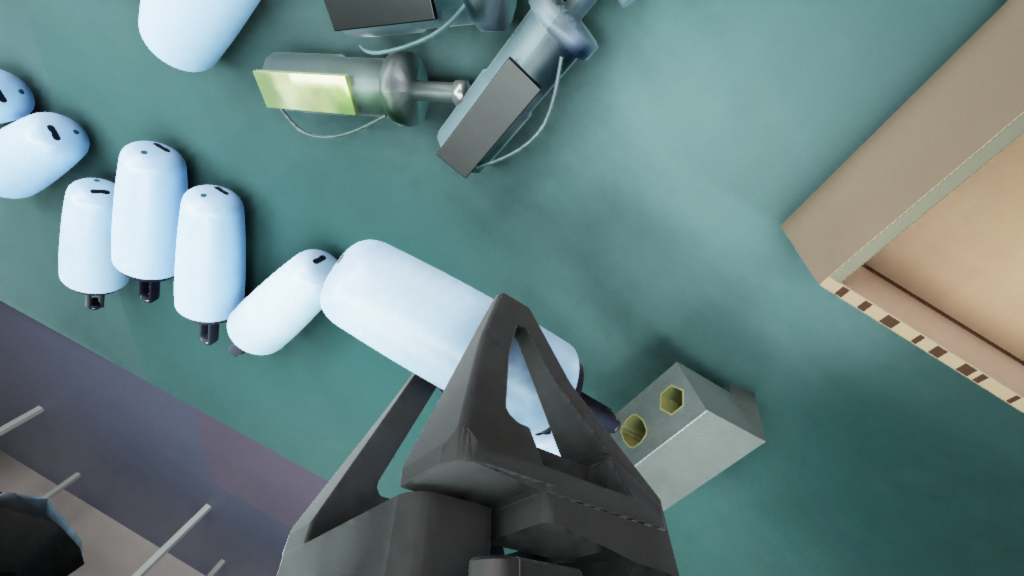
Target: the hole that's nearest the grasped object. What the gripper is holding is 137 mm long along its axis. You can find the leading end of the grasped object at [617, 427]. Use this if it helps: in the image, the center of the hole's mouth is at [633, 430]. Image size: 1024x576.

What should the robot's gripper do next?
Swing the grasped object's tail end 4° down in the image, pivoting on its leading end. Shift the grasped object 2 mm up in the image and 2 mm farther from the camera. Then guide it straight in.
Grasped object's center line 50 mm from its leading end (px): [534, 380]
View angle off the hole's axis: 44°
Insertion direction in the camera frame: [0.80, 0.45, 0.40]
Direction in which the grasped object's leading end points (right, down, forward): [0.77, 0.51, 0.39]
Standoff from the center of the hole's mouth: 12 mm
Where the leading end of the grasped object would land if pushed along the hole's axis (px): [635, 435]
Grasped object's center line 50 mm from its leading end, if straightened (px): [530, 388]
